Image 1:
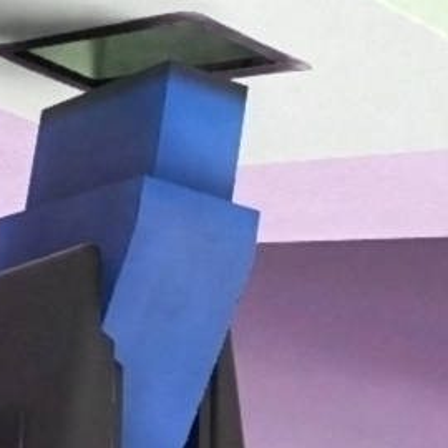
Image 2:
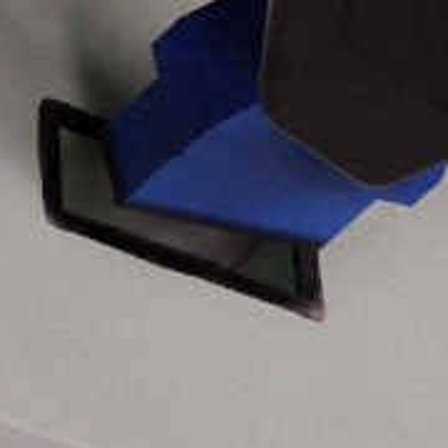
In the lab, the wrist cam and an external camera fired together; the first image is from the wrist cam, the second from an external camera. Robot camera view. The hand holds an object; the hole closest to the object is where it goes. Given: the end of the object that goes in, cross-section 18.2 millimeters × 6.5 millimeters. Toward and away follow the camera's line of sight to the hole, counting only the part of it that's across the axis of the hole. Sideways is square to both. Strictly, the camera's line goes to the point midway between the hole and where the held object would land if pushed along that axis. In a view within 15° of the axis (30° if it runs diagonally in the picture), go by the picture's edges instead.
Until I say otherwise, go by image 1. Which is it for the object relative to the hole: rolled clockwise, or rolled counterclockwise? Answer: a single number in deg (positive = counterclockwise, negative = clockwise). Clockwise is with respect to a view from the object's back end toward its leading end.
11.3

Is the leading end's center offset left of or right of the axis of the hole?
Right

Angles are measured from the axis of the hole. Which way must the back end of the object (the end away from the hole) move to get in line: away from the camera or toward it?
Away from the camera

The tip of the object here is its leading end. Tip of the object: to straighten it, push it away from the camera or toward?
Toward

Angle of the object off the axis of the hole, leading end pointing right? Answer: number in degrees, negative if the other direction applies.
-2.1

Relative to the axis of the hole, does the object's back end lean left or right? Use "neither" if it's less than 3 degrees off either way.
neither

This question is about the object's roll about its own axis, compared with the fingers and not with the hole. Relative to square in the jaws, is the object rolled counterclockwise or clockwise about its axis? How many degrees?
Counterclockwise, 13.6 degrees

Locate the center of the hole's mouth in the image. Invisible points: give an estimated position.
(139, 57)

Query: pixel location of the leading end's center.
(140, 98)

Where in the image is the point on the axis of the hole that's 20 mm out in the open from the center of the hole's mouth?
(86, 327)

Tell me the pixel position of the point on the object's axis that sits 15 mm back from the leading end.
(108, 301)

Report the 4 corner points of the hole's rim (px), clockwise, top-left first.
(8, 52), (193, 21), (281, 63), (93, 89)

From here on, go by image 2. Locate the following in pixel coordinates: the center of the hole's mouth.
(180, 207)

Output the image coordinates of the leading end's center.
(210, 190)

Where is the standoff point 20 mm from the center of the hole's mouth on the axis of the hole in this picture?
(335, 51)

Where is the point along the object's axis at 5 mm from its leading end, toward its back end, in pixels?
(251, 153)

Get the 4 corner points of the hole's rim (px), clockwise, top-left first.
(57, 117), (296, 203), (303, 298), (61, 212)

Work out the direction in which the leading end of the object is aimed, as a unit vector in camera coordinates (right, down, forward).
[-0.56, 0.50, 0.66]

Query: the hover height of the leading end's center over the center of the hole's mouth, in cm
0.3 cm

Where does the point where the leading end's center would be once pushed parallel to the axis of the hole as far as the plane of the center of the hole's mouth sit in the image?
(187, 214)

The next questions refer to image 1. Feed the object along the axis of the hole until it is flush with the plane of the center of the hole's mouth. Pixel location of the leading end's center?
(147, 58)

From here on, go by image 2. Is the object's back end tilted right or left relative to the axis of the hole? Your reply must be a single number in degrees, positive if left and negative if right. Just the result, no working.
-2.6

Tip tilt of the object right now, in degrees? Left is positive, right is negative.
+2.6°
